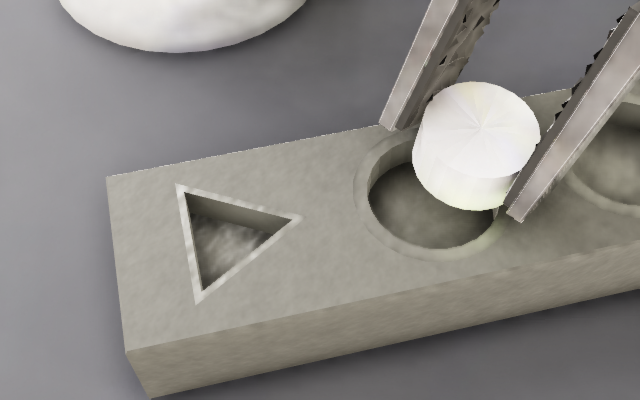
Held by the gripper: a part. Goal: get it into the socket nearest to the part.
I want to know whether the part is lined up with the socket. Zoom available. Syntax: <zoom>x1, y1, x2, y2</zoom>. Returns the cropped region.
<zoom>310, 10, 610, 310</zoom>
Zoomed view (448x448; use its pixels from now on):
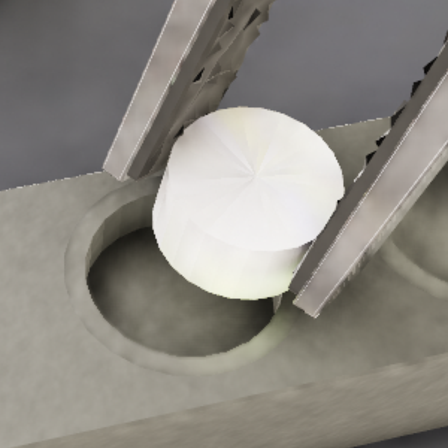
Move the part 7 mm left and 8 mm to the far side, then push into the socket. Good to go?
Not yet. That move goes the wrong way. Swing the part's top 3° left, pivoting on its bottom. Shift the part 7 mm left and 8 mm to the near side. Then slide it straight in.
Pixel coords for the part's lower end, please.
[235, 232]
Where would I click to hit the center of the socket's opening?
[184, 270]
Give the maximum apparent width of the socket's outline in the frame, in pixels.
201 px
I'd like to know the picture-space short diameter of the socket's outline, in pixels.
164 px
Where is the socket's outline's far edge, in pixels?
[202, 193]
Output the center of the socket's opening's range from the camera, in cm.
20.8 cm
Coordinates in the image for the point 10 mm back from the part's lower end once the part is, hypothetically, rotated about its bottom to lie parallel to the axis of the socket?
[244, 197]
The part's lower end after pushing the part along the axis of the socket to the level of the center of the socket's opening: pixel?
[233, 239]
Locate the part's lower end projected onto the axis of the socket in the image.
[185, 263]
